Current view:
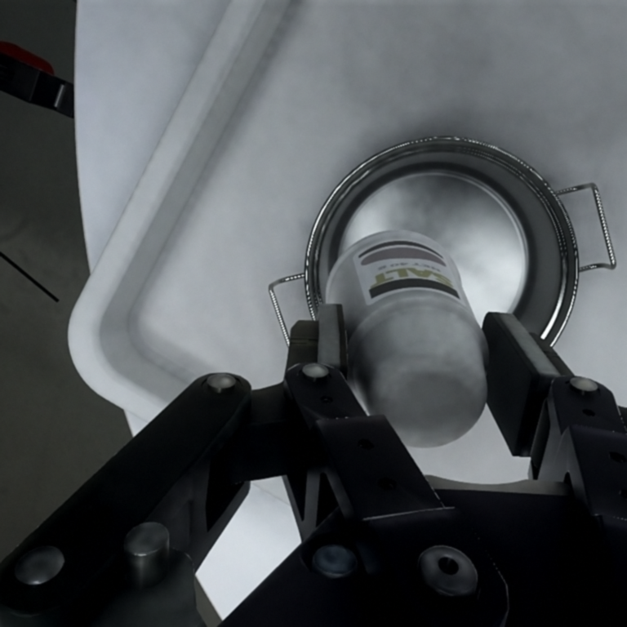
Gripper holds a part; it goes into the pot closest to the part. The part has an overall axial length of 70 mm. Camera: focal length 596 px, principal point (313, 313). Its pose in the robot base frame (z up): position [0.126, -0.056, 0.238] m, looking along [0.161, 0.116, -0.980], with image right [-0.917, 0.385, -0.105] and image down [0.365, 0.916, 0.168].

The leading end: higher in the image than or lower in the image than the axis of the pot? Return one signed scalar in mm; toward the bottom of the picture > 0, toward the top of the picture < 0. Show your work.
Leading end at (392, 295), pot at (438, 275)
Gap along the axis ≈ 19.9 mm
Pushed straight in, it lands at (391, 287)
Its miss has a component of 12.3 px toward the bottom of the picture
Scale that way ≈ 2.69 px/mm
Offset = 12.3 / 2.69 = 4.6 mm
Answer: 4.6
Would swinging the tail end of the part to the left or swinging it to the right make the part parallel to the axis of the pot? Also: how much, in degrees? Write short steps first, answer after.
Leading end at (392, 295)
50 mm back along its center line: (416, 364)
If it were straight, that would be at (397, 321)
The difference has a component of 19.8 px to the right
At about 3.9 px/mm, that's 19.8 / 3.9 = 5.1 mm
Its tail end leans asin(5.1 / 50) = 6° that way, so its leading end points to the left
Answer: 6° left
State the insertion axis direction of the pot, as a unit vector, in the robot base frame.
[0.00, 0.00, -1.00]
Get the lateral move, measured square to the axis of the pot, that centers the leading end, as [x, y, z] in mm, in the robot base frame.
[-17.5, 2.4, 0.0]
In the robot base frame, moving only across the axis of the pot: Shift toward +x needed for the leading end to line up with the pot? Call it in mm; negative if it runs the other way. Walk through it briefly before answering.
Move to the right ≈ 17.0 mm, along [-0.92, 0.39, 0.00]
Move toward the bottom of the picture ≈ -4.6 mm, along [0.39, 0.92, 0.00]
x: 17.0 × -0.92 + -4.6 × 0.39 = -17.4 mm
Answer: -17.4
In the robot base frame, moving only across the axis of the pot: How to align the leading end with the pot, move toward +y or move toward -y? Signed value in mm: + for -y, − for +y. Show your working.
Move to the right ≈ 17.0 mm, along [-0.92, 0.39, 0.00]
Move toward the bottom of the picture ≈ -4.6 mm, along [0.39, 0.92, 0.00]
y: 17.0 × 0.39 + -4.6 × 0.92 = 2.4 mm
Answer: -2.4
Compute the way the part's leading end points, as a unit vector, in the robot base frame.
[0.00, -0.25, -0.97]
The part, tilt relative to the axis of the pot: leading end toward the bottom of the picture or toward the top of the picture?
up
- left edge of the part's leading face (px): (325, 296)
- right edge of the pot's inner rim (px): (574, 277)
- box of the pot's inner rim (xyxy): [308, 140, 573, 400]
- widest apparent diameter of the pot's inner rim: 268 px
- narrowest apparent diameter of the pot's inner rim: 258 px
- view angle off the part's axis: 23°
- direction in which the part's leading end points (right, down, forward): [0.00, -0.39, 0.92]
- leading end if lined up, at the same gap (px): (444, 282)
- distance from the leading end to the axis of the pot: 17.6 mm
